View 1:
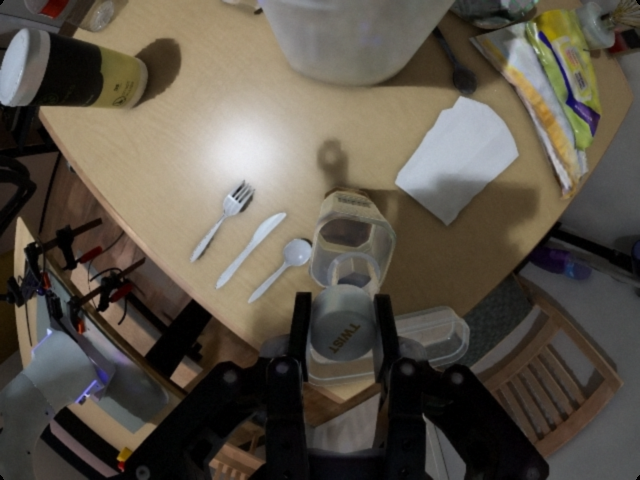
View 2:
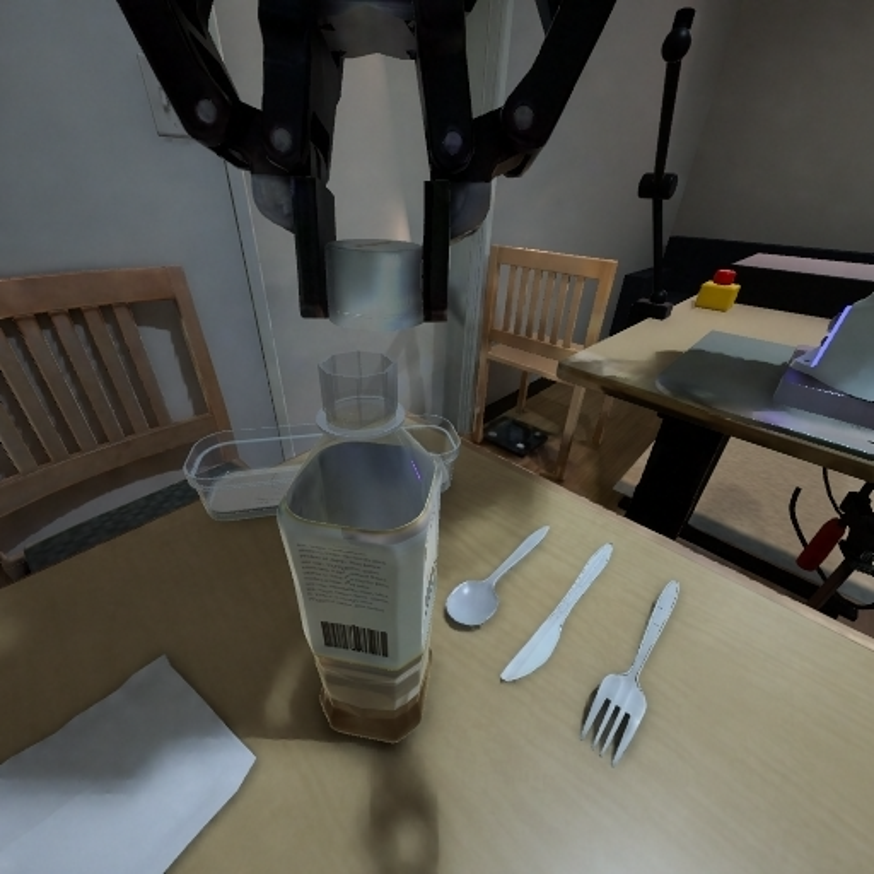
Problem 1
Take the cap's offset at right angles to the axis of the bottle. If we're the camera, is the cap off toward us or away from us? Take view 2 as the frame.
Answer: away from us
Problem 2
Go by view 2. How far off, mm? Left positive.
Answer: -7.6 mm
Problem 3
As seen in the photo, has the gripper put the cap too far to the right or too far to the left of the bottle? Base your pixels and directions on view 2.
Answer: It has put it too far to the right.
